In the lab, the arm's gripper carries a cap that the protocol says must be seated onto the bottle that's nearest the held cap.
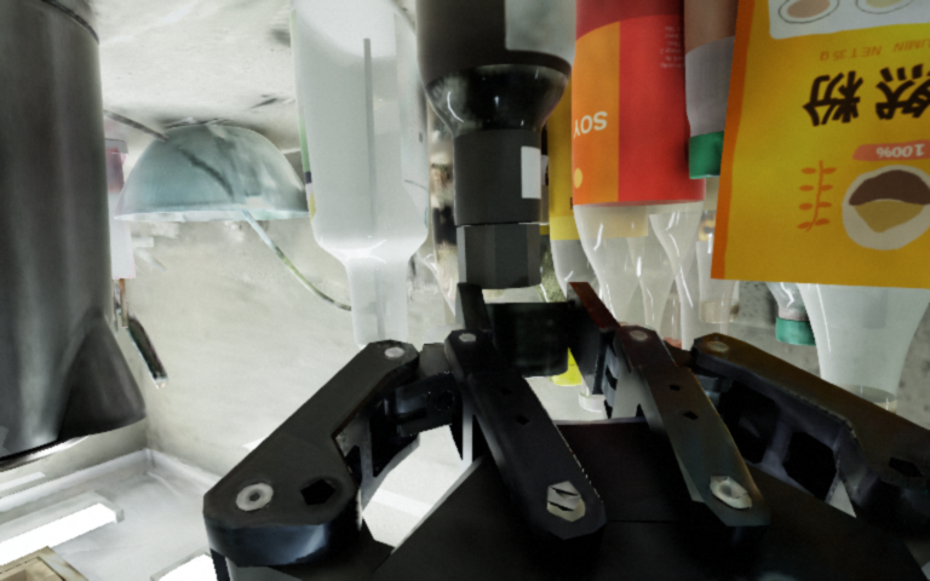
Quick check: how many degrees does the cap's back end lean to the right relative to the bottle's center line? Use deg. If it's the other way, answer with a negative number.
-1

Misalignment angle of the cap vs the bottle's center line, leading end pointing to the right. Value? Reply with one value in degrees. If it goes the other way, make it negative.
1

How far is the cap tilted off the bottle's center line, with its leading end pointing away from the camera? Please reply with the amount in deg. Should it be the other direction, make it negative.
7

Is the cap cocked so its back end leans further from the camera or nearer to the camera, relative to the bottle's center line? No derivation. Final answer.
Nearer

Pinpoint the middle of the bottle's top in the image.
[499, 285]

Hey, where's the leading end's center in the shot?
[519, 302]

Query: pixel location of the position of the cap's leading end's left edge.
[471, 303]

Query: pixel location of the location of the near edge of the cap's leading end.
[520, 302]

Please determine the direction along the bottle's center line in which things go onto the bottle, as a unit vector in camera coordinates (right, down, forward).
[-0.04, -0.99, -0.11]

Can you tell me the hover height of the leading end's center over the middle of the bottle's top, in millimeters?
6.3 mm

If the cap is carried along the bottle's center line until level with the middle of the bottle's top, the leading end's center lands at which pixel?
[519, 284]
